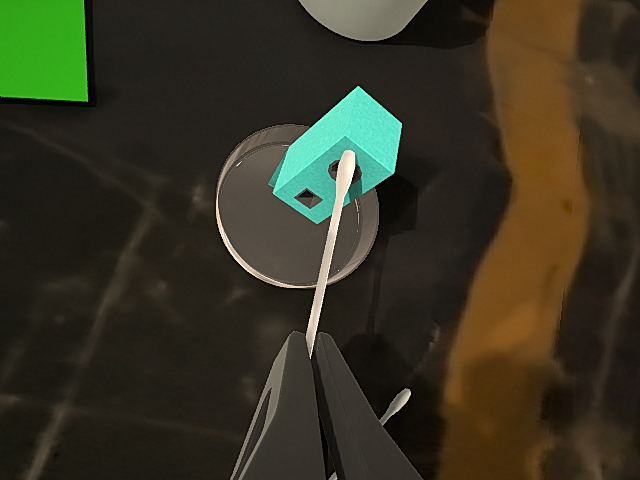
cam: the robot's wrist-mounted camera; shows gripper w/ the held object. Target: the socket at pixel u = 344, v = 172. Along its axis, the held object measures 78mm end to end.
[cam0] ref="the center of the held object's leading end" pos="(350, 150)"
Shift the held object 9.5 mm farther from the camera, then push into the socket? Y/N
No. Tilt the held object's rear end 16° closer to the camera, pivoting on its leading end. Then make that move, and push it straight in.
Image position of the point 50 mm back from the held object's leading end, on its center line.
(315, 313)
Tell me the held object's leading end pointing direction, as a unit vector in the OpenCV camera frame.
[0.20, -0.91, 0.37]
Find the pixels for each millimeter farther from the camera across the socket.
2.3
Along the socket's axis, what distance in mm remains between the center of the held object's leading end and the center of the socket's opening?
0.1 mm
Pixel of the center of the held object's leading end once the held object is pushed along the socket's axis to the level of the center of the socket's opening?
(350, 149)
